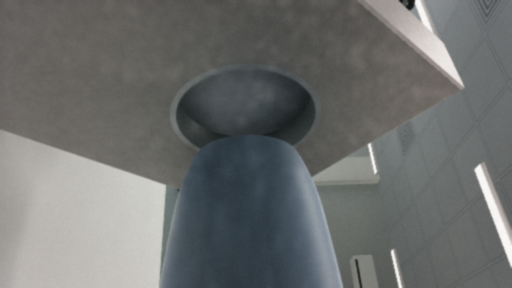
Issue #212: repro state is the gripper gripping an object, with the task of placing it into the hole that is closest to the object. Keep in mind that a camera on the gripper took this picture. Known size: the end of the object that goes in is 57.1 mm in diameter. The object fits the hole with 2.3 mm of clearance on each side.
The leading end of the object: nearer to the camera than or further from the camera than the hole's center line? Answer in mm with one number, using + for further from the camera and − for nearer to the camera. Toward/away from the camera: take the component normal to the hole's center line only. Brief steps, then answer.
Leading end at (246, 159), hole at (246, 119)
Gap along the axis ≈ 11.8 mm
Pushed straight in, it lands at (246, 138)
Its miss has a component of 19.1 px further from the camera
Scale that way ≈ 1.34 px/mm
Offset = 19.1 / 1.34 = 14.3 mm
=> 14.3
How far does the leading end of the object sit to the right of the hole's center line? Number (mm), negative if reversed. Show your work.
Leading end at (246, 159), hole at (246, 119)
Gap along the axis ≈ 11.8 mm
Pushed straight in, it lands at (246, 138)
Its miss has a component of 1.0 px to the left
Scale that way ≈ 2.18 px/mm
Offset = 1.0 / 2.18 = 0.5 mm
=> -0.5
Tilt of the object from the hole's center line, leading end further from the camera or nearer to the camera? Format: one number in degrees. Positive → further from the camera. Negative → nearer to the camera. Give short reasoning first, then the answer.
If it were straight, the object would be seen about 56° from end-on
It's seen about 63° from end-on
Its rear end leans 63 - 56 = 7° further from the camera, so its leading end points nearer to the camera
=> -7
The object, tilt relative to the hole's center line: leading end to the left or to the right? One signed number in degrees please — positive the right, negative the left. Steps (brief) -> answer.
Leading end at (246, 159)
50 mm back along its center line: (250, 271)
If it were straight, that would be at (251, 267)
The difference has a component of 1.0 px to the left
At about 2.55 px/mm, that's 1.0 / 2.55 = 0.4 mm
Its rear end leans asin(0.4 / 50) = 0° that way
=> 0
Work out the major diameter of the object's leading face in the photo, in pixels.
104 px
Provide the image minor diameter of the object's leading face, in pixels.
47 px
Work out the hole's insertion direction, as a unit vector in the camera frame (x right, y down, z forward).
[-0.05, -0.81, 0.59]
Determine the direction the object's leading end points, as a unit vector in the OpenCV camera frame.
[-0.04, -0.88, 0.48]
